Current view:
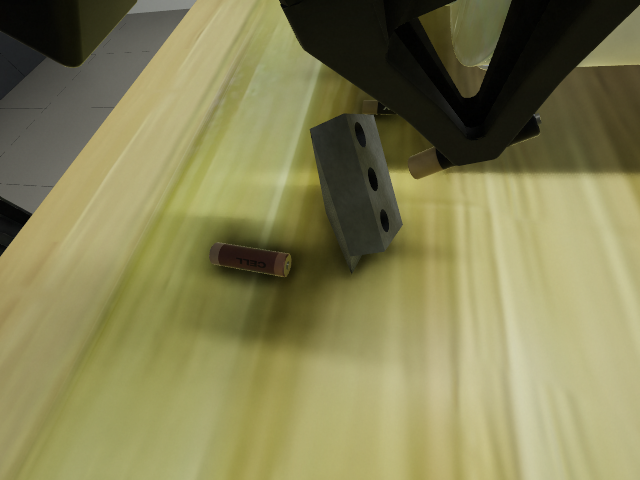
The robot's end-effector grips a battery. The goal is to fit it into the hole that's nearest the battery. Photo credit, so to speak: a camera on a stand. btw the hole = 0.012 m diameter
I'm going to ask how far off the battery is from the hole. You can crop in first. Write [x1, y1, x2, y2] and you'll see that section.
[340, 100, 470, 230]
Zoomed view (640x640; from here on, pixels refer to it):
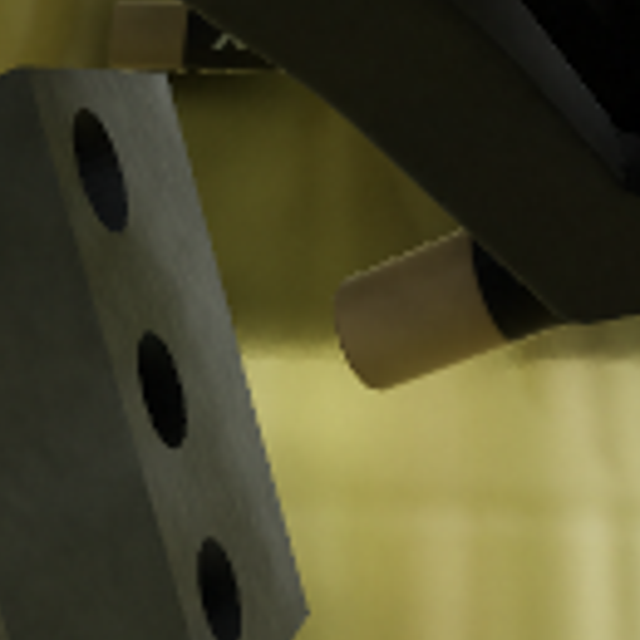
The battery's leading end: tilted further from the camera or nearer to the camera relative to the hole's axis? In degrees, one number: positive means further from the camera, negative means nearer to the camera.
9
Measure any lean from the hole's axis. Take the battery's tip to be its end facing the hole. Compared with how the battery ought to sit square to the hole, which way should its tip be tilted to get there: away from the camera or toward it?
Toward it
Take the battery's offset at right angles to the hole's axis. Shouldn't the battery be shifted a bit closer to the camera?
No
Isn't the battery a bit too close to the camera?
Yes
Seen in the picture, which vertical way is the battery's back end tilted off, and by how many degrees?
Up, 5°
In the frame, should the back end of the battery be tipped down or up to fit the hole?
down
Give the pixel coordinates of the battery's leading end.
x=358, y=338
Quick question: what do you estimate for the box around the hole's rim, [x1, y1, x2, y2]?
[137, 330, 186, 449]
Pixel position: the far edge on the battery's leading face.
x=379, y=331
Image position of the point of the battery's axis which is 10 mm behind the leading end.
x=471, y=293
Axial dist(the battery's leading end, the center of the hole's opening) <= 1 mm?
No
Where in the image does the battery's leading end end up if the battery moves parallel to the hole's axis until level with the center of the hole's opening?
x=146, y=399
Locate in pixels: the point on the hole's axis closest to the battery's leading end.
x=368, y=330
